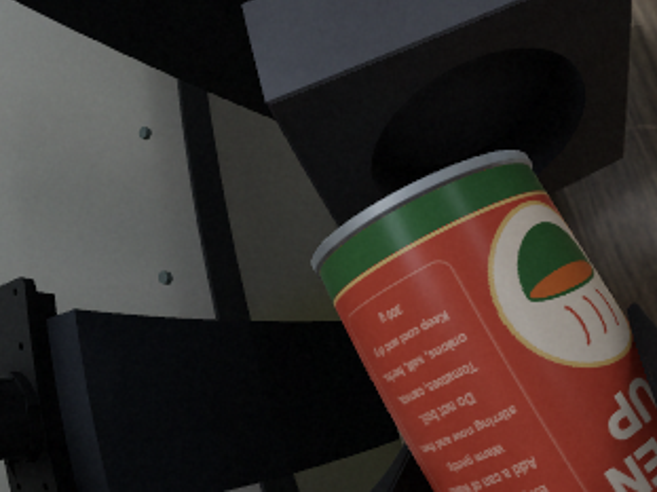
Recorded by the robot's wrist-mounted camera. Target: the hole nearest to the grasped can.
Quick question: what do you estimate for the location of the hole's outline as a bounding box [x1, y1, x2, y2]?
[370, 47, 585, 215]

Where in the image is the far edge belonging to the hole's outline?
[506, 195]

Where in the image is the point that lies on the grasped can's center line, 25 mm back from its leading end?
[465, 293]

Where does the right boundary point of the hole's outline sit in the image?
[585, 85]

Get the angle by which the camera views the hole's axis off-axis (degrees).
55°

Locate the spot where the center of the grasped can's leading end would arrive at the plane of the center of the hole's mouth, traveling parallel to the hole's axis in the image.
[407, 183]

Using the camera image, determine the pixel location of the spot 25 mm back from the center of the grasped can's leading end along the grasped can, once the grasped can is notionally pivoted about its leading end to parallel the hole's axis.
[457, 289]

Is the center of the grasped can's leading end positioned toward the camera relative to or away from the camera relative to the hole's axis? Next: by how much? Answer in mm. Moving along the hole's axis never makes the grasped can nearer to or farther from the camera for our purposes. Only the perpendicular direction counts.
away, 1.5 mm

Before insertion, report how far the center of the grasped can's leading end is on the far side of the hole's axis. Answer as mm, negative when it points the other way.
1.5

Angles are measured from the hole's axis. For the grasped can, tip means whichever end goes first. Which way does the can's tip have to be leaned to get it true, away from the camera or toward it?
Away

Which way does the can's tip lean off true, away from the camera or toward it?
Toward

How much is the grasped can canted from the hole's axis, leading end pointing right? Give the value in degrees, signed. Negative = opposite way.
-2

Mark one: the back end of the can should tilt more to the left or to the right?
left
